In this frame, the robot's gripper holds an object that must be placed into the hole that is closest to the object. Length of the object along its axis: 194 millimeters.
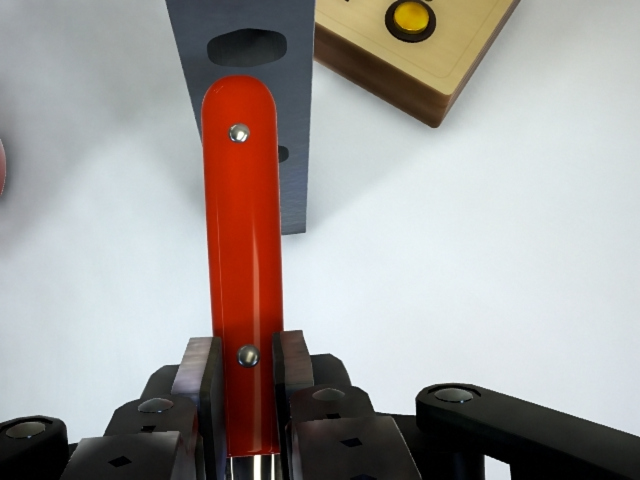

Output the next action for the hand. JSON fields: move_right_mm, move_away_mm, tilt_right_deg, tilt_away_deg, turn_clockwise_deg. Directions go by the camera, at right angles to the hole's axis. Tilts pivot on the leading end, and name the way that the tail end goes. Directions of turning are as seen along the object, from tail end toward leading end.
{"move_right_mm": 3.2, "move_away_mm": 6.0, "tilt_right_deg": 4, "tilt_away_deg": -4, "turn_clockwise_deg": 0}
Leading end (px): (237, 77)
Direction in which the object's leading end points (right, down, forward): [-0.07, -0.96, 0.28]
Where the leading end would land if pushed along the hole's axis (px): (232, 35)
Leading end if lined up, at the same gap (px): (252, 89)
